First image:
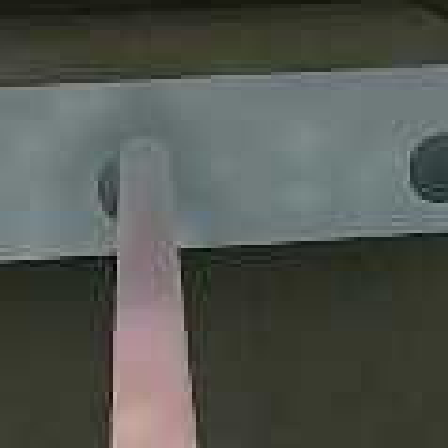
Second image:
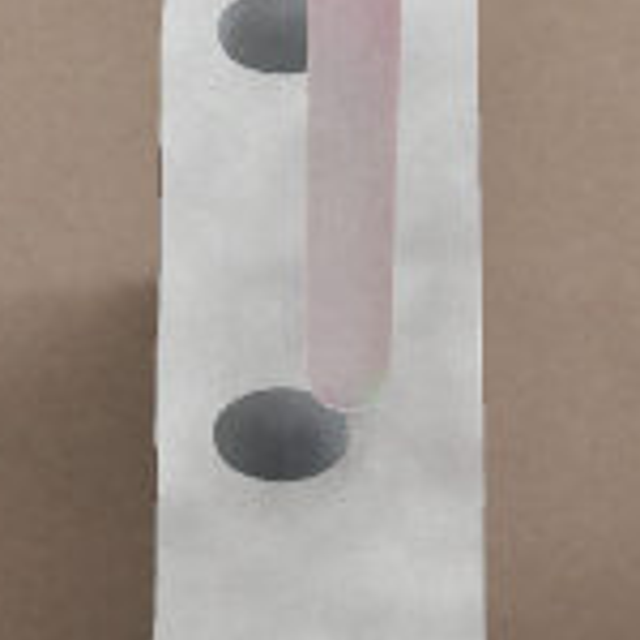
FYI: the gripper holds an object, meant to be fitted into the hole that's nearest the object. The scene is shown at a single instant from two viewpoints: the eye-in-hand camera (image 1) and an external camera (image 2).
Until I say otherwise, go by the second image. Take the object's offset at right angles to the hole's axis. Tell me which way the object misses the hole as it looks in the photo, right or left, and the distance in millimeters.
Right, 3.6 millimeters
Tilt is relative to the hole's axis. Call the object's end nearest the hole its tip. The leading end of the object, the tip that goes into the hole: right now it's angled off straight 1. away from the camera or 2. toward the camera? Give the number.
2
